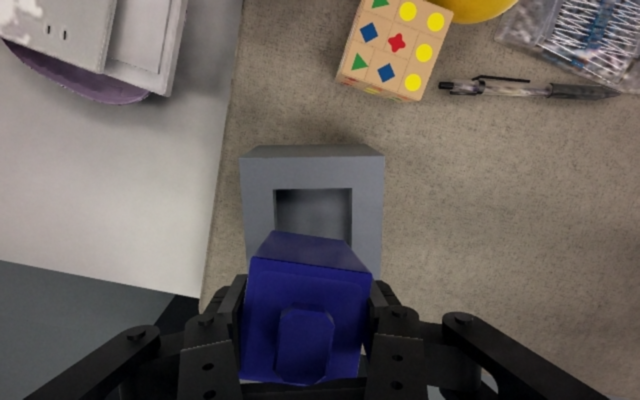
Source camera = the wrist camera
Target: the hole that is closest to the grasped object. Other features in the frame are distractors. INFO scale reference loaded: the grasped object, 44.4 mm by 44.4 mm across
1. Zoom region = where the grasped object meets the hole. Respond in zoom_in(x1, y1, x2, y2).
zoom_in(160, 10, 550, 400)
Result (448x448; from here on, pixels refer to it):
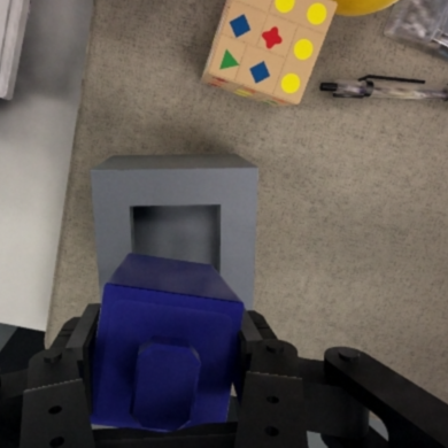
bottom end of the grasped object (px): (164, 301)
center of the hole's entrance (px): (176, 248)
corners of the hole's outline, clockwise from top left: (128, 205), (221, 204), (220, 288), (133, 290)
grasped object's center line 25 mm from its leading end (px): (164, 314)
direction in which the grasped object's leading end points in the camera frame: [-0.05, -0.03, 1.00]
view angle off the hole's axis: 19.7°
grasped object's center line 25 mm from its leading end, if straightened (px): (162, 327)
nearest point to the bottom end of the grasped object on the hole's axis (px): (176, 262)
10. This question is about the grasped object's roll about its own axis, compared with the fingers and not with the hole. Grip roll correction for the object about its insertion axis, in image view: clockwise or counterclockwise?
counterclockwise
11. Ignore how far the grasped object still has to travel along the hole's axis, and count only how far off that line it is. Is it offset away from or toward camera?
Away
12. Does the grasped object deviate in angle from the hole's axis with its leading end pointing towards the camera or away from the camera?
away
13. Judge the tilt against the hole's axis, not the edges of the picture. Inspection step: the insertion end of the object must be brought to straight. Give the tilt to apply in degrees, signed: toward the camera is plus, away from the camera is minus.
13.5°
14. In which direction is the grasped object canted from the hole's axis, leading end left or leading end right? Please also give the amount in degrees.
1.3° left
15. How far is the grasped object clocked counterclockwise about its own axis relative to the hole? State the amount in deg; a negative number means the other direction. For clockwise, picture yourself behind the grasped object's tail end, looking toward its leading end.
-10.1
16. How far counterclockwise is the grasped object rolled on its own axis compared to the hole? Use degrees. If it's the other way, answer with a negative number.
-10.1
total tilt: 13.6°
